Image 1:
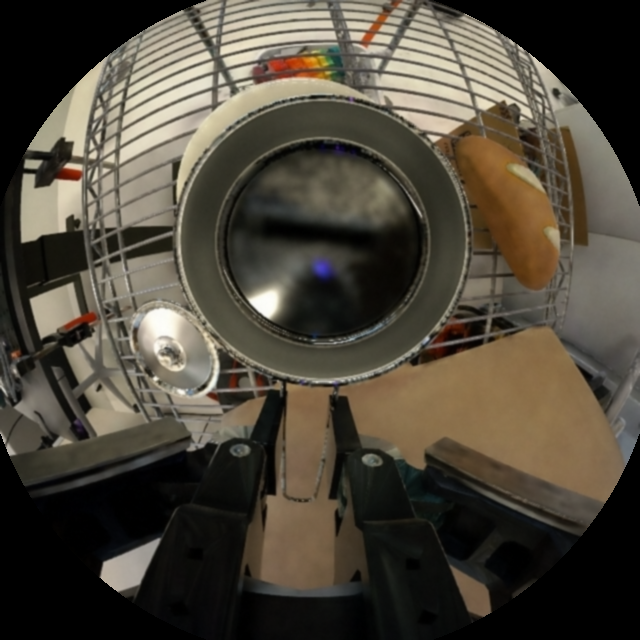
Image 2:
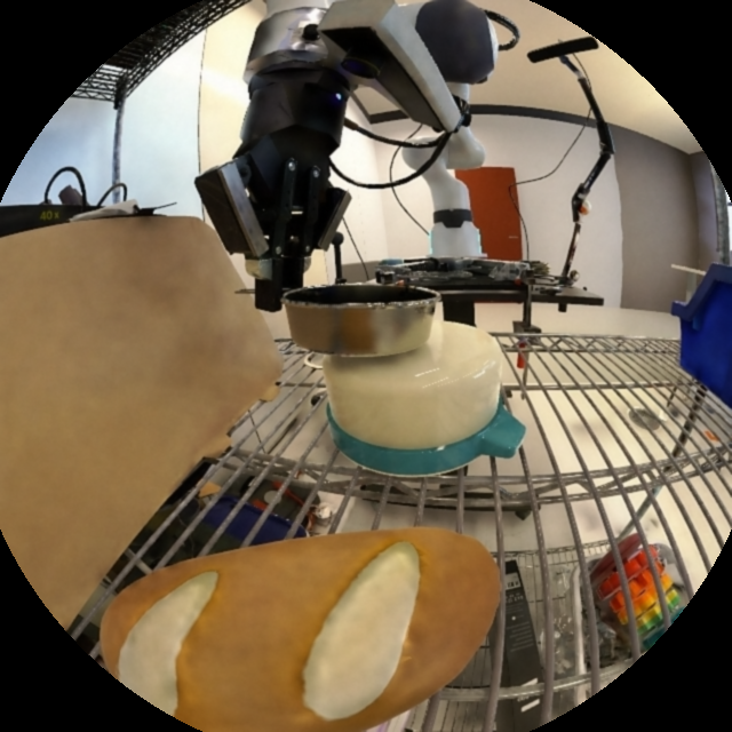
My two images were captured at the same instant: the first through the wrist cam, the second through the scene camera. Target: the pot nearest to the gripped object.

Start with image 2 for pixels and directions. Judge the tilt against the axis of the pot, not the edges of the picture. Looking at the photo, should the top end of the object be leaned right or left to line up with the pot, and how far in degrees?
Left, 7°

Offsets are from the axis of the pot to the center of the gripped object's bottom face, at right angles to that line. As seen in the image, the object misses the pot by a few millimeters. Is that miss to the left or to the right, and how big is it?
To the left, 32.2 mm
